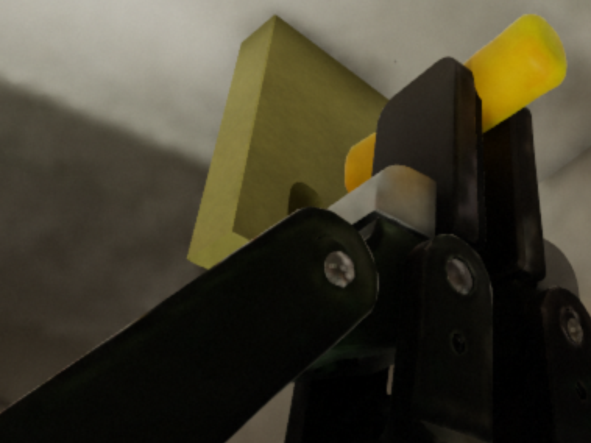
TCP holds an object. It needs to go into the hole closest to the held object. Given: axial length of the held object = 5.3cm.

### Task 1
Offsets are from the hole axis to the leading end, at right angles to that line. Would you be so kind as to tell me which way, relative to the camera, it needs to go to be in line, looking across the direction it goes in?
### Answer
Away from the camera
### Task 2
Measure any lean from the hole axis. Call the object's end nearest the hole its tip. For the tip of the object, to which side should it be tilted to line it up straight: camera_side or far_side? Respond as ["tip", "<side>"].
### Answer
["tip", "camera_side"]
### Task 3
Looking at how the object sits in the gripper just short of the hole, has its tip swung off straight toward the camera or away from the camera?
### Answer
Its tip has swung 5° away from the camera.
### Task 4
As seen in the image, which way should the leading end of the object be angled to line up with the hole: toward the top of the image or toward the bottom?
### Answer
top
